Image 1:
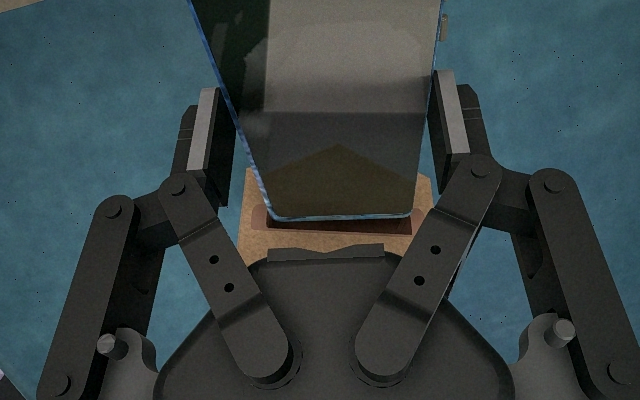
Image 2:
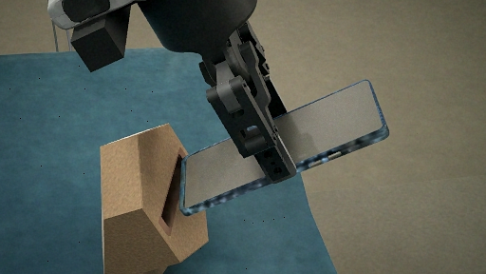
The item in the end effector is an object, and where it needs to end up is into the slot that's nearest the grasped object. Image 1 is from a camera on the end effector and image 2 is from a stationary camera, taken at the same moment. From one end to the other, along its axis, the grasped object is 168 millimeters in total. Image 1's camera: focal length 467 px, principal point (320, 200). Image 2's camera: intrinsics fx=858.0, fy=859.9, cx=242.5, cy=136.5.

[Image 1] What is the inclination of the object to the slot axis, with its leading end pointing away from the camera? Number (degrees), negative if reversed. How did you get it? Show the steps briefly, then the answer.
Leading end at (340, 213)
50 mm back along its center line: (333, 155)
If it were straight, that would be at (353, 154)
The difference has a component of 3.2 px toward the camera
At about 1.89 px/mm, that's 3.2 / 1.89 = 1.7 mm
Its back end leans asin(1.7 / 50) = 2° that way, so its leading end points away from the camera
Final answer: +2
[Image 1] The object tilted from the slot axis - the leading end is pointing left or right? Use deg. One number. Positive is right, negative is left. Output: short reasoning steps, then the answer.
Leading end at (340, 213)
50 mm back along its center line: (333, 155)
If it were straight, that would be at (353, 154)
The difference has a component of 18.7 px left
At about 2.37 px/mm, that's 18.7 / 2.37 = 7.9 mm
Its back end leans asin(7.9 / 50) = 9° that way, so its leading end points right
Final answer: +9
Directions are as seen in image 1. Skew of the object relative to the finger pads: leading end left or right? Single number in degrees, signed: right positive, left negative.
-1
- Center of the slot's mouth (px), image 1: (339, 219)
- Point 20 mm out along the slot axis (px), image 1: (343, 199)
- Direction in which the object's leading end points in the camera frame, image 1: [0.10, 0.52, 0.85]
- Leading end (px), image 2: (182, 187)
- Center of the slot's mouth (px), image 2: (174, 190)
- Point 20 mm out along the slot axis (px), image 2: (196, 183)
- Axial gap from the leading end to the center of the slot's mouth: 6.8 mm
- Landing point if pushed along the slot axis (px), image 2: (174, 189)
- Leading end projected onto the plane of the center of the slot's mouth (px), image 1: (339, 220)
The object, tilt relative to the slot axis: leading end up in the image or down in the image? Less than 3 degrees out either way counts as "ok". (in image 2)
Down
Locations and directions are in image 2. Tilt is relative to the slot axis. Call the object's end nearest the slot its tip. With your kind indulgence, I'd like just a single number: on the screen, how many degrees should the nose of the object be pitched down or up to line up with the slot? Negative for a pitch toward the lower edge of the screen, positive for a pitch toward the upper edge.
+6°
